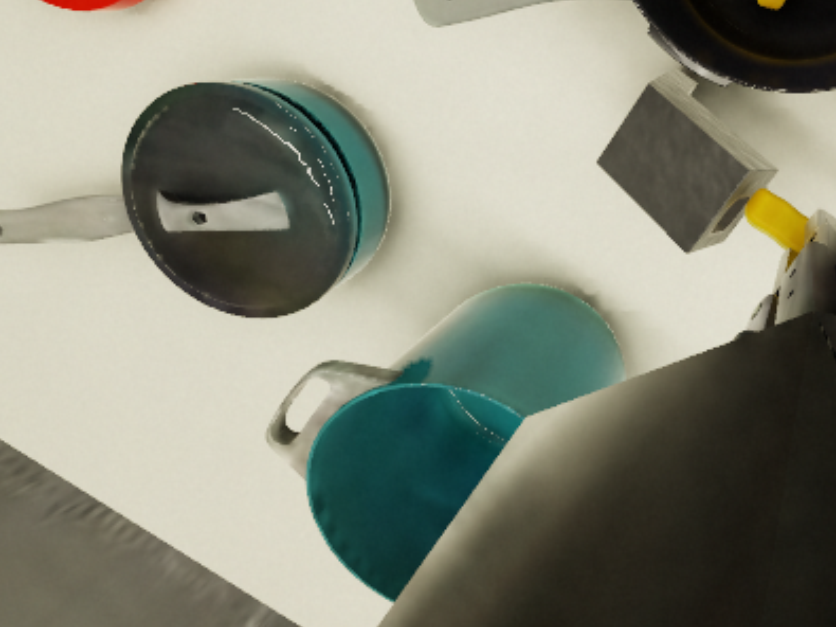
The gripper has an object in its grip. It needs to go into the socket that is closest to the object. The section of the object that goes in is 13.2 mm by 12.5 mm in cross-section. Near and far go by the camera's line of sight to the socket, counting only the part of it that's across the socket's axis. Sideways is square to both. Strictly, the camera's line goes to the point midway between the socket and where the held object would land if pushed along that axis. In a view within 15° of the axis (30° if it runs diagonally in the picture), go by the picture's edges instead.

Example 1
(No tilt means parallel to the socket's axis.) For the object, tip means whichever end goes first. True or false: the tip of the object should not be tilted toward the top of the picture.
False
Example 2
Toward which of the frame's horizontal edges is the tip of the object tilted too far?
Toward the bottom edge
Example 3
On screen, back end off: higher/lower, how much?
Higher, 3.2°
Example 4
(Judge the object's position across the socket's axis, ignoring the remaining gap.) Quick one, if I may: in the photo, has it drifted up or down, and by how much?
Up, 8.6 mm
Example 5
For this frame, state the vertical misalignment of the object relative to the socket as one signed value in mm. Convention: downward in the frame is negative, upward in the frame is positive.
+8.6 mm
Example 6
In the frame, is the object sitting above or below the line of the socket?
Above
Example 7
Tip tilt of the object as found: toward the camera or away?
As found, the tip is tilted 5.5° toward the camera.
